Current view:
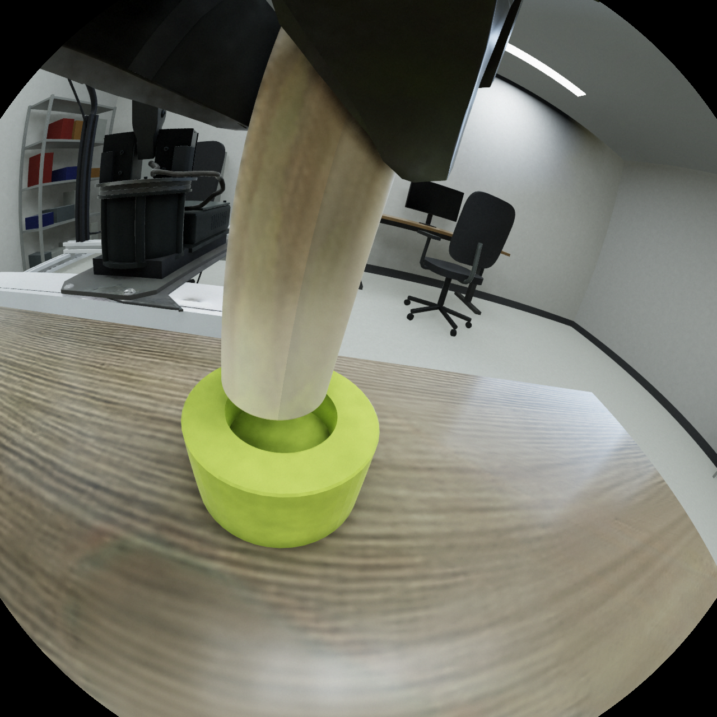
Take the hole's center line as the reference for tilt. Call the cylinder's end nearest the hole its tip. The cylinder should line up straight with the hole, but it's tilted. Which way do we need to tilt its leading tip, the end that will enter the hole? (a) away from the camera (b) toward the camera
b
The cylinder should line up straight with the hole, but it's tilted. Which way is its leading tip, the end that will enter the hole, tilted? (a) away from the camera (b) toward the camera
a
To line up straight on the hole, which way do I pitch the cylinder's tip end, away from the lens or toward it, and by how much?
Toward the lens, 5.9°
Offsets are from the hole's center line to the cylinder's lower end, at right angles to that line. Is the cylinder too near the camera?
No
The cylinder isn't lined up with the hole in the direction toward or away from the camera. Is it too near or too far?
Too far
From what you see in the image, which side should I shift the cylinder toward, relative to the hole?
The right
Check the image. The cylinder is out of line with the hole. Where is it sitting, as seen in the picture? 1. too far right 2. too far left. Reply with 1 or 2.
2
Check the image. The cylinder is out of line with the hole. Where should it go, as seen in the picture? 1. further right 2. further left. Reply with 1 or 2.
1
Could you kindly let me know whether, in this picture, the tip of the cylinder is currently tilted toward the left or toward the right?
The tip is tilted toward the left.
